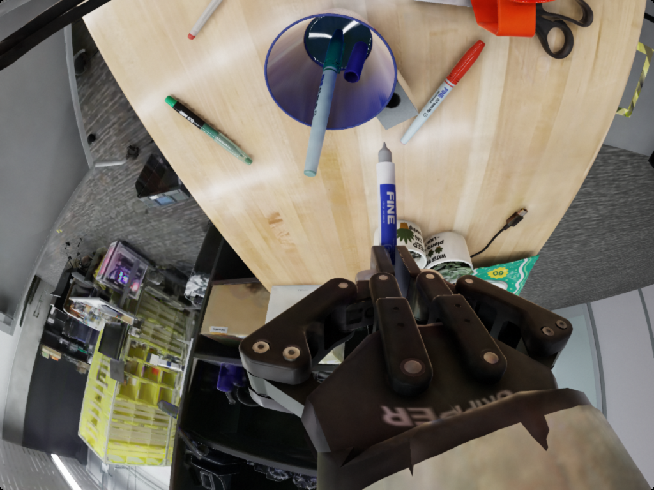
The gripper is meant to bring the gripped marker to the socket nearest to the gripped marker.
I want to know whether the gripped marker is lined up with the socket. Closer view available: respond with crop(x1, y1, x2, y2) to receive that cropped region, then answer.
crop(290, 50, 430, 190)
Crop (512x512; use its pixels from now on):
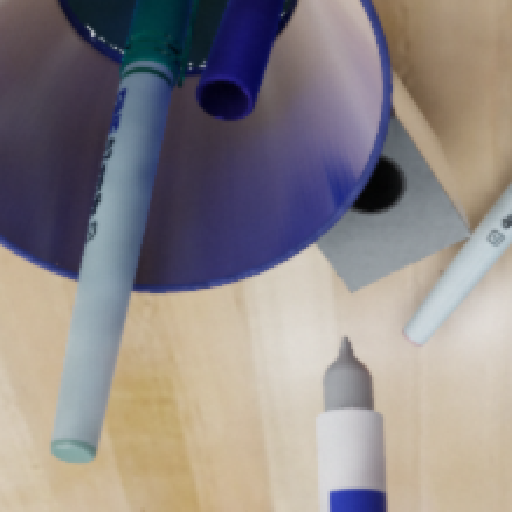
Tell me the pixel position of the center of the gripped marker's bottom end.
x=345, y=337
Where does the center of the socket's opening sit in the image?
x=370, y=184
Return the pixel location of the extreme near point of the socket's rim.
x=365, y=156
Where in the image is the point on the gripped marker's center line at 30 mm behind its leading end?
x=352, y=503
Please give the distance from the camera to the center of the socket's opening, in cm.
23.3 cm
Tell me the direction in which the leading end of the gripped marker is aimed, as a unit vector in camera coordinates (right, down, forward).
[0.00, -1.00, 0.00]
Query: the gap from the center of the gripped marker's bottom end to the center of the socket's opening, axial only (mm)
58.9 mm
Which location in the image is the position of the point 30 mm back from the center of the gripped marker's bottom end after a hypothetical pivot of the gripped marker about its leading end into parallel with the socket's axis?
x=356, y=449
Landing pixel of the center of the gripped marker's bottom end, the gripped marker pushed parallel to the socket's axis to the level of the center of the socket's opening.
x=326, y=186
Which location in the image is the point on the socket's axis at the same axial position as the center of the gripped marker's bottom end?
x=399, y=335
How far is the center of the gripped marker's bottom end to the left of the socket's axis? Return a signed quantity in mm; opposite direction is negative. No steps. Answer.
9.4
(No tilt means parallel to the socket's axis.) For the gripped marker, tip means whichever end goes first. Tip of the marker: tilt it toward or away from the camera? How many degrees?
Away, 33°
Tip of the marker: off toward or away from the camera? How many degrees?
Toward, 33°
